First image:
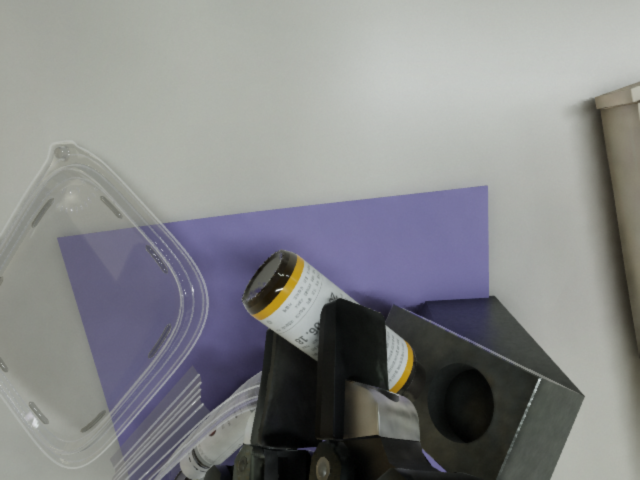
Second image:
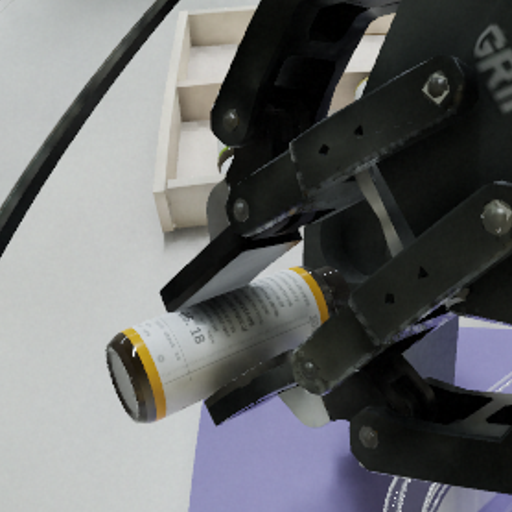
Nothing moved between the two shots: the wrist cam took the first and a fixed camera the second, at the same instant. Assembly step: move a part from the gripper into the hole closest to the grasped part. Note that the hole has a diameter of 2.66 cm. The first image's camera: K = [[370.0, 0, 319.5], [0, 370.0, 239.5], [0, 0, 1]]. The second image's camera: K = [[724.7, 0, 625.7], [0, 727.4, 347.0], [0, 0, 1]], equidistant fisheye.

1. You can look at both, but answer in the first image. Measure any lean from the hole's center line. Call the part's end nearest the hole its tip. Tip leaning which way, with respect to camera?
Toward the camera.
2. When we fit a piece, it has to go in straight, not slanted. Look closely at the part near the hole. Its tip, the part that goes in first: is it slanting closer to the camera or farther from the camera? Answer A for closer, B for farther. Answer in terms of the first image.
A
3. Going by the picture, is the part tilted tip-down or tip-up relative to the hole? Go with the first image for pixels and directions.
tip-down
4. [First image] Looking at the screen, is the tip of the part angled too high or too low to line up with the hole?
Too low
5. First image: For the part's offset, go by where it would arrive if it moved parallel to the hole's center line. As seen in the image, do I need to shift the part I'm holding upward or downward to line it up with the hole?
downward
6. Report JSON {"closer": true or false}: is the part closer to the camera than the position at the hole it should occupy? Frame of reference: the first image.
{"closer": false}
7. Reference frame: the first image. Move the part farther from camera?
No
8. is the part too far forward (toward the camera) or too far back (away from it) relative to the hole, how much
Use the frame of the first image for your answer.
too far back, 15 mm
